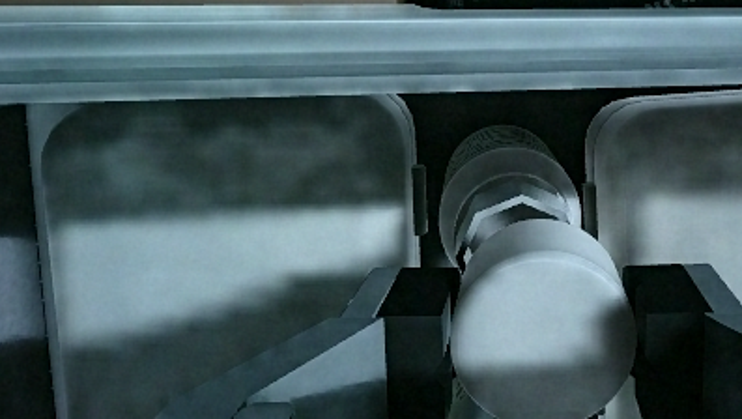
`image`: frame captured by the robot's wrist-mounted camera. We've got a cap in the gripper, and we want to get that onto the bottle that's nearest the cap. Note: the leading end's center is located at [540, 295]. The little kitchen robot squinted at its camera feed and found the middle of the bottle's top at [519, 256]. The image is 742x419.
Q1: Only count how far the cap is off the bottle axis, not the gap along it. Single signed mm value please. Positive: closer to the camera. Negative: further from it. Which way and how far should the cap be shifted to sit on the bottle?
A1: 6.0
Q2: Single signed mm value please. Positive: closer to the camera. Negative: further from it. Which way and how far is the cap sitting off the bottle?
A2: -6.0
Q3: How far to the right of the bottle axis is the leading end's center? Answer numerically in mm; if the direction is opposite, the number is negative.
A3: 2.0
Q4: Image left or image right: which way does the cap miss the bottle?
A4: Image right
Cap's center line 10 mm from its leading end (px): [542, 328]
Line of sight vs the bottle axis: 26°
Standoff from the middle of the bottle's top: 4.7 mm
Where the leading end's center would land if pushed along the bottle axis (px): [536, 282]
